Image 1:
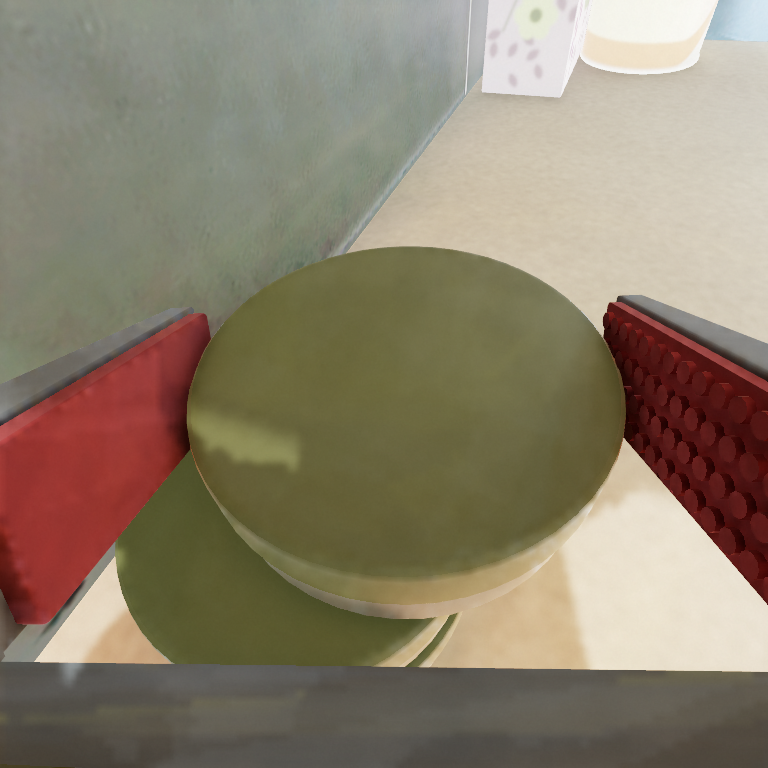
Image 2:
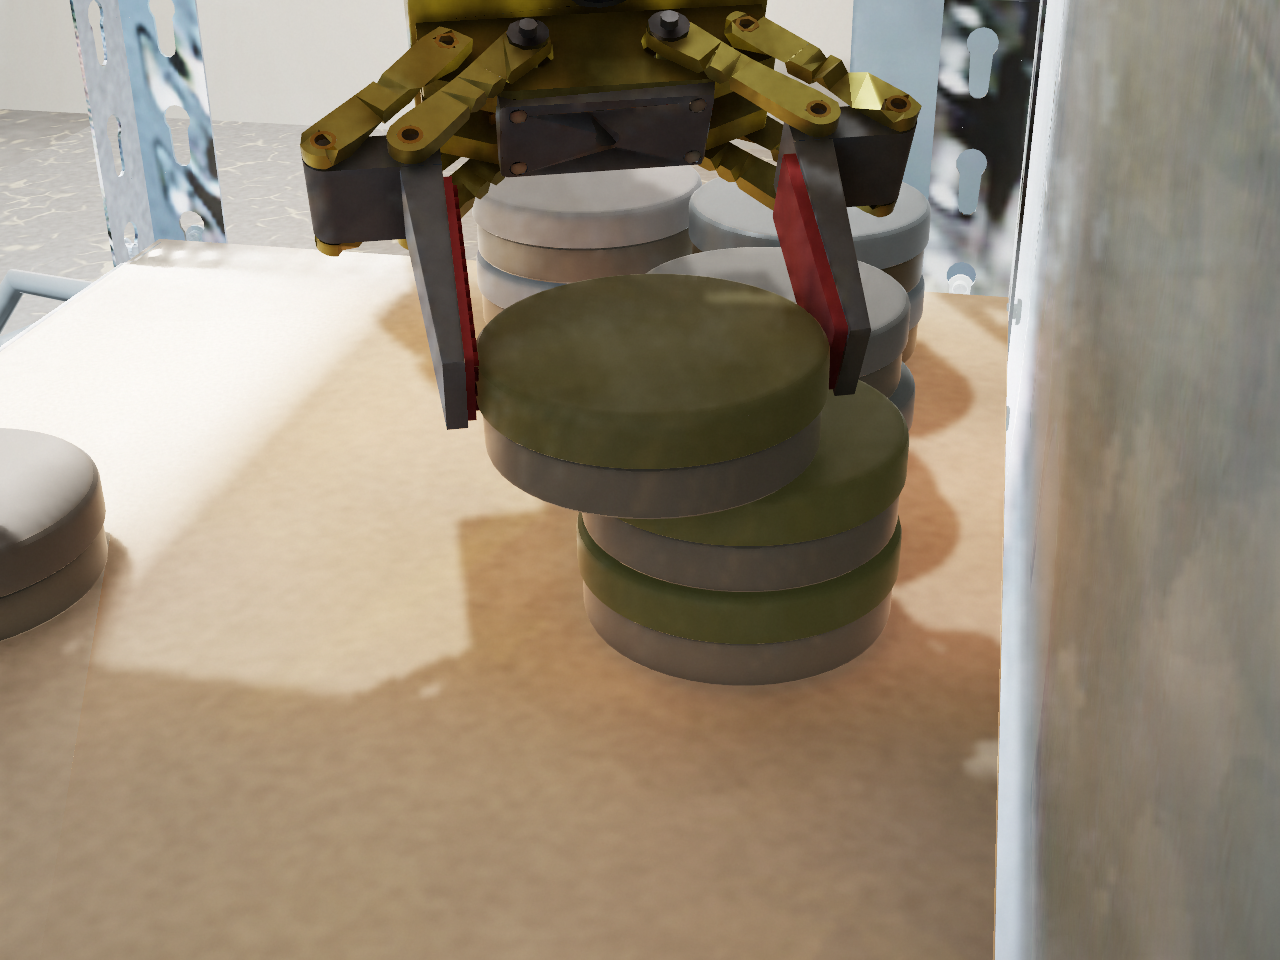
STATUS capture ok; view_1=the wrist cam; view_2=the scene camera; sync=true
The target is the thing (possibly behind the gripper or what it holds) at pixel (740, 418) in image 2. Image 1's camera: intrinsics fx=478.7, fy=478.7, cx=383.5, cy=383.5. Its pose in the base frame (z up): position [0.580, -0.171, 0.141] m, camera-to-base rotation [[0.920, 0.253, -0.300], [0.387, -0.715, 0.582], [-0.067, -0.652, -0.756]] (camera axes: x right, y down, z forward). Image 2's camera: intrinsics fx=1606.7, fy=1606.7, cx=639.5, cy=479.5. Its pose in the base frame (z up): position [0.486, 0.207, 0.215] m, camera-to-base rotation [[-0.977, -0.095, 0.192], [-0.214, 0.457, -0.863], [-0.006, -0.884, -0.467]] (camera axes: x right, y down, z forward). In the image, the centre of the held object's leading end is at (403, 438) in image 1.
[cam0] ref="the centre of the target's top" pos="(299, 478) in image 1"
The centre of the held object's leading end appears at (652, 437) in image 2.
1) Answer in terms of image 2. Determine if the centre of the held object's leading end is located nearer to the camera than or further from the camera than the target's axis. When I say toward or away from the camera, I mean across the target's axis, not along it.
nearer

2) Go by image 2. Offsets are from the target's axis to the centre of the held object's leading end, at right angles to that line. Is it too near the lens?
Yes

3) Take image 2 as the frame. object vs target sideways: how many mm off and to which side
20.4 mm, left

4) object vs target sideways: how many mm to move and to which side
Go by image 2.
20.4 mm, right

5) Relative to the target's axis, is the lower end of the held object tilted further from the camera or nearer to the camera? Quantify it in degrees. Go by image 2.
1 deg further

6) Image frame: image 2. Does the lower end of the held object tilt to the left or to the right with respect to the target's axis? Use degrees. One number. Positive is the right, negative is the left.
1

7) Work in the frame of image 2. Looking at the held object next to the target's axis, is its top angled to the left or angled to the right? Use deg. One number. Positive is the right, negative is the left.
-1
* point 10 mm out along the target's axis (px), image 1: (289, 453)
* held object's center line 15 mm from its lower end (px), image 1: (402, 395)
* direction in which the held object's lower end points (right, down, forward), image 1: [0.05, 0.67, 0.74]
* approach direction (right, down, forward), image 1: [0.07, 0.65, 0.76]
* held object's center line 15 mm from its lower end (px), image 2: (651, 378)
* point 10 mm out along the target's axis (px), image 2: (741, 380)
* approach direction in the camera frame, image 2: [0.01, 0.88, 0.47]
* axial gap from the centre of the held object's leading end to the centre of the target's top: 1.3 mm
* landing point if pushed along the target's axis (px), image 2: (652, 442)
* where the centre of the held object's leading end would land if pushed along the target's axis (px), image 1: (403, 442)

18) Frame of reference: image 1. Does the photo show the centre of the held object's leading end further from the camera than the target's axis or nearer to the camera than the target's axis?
further

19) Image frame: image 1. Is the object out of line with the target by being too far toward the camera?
No
